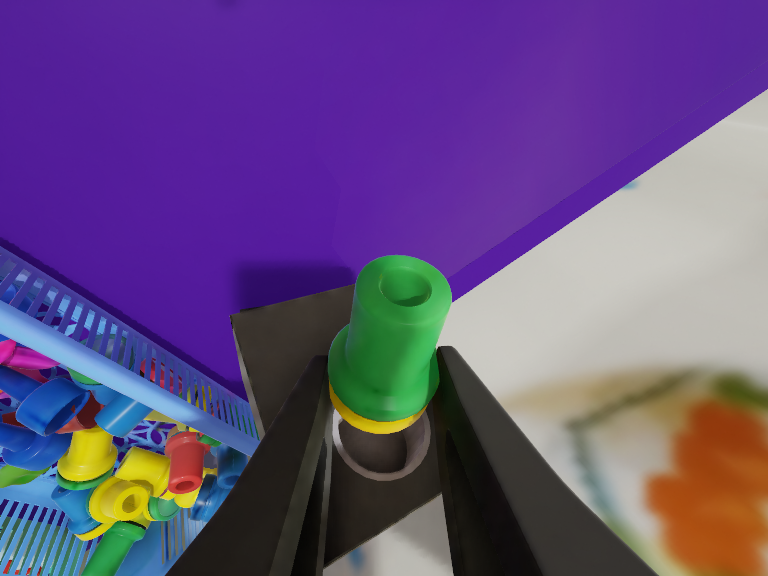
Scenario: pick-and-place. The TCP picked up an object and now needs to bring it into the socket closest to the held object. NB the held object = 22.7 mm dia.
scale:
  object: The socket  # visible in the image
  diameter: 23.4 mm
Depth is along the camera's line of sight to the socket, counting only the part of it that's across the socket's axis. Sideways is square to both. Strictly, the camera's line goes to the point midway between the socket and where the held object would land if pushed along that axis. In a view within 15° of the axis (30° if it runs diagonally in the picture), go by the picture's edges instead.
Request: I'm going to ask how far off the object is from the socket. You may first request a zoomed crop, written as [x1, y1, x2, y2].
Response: [230, 200, 580, 550]
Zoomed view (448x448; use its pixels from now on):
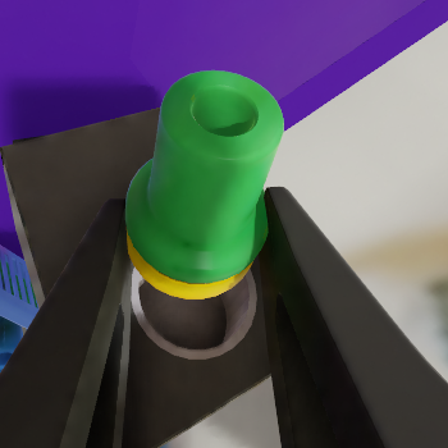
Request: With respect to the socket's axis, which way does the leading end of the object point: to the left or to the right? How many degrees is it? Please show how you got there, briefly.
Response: Leading end at [191, 234]
30 mm back along its center line: [222, 116]
If it were straight, that would be at [239, 124]
The difference has a component of 18.9 px to the left
At about 8.14 px/mm, that's 18.9 / 8.14 = 2.3 mm
Its tail end leans asin(2.3 / 30) = 4° that way, so its leading end points to the right
So: 4° right
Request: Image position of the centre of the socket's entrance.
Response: [195, 287]
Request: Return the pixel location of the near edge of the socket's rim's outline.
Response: [169, 342]
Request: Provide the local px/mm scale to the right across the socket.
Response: 4.9
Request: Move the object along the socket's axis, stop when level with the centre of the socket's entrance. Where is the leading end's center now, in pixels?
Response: [170, 281]
